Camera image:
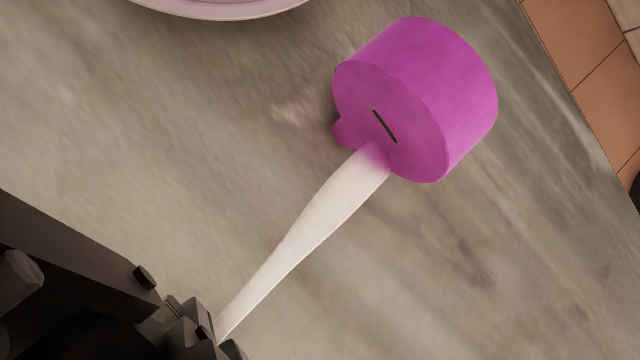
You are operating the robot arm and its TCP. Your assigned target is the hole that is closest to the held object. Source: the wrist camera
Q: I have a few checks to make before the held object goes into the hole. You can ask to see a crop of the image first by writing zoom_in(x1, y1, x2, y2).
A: zoom_in(250, 70, 450, 270)
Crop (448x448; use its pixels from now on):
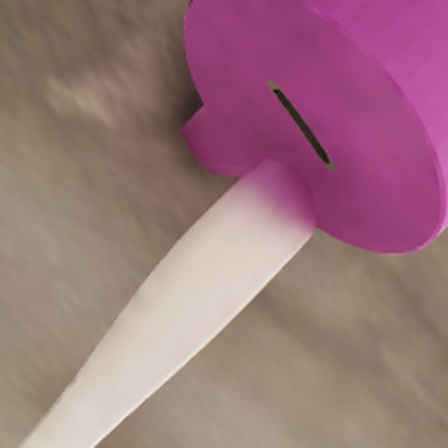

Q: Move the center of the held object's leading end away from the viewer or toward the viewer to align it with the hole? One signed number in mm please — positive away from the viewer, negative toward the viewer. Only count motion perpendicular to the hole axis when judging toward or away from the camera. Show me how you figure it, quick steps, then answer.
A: Leading end at [303, 179], hole at [302, 126]
Gap along the axis ≈ 7.3 mm
Pushed straight in, it lands at [329, 154]
Its miss has a component of 0.3 px toward the viewer
Scale that way ≈ 2.62 px/mm
Offset = 0.3 / 2.62 = 0.1 mm
So: +0.1

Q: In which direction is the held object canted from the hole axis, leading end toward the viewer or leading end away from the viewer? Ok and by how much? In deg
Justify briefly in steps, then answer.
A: If it were straight, the held object would be seen about 64° from end-on
It's seen about 51° from end-on
Its tail end leans 64 - 51 = 13° toward the viewer, so its leading end points away from the viewer
So: 13° away

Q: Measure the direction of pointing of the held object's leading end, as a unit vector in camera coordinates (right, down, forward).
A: [0.60, -0.61, 0.52]
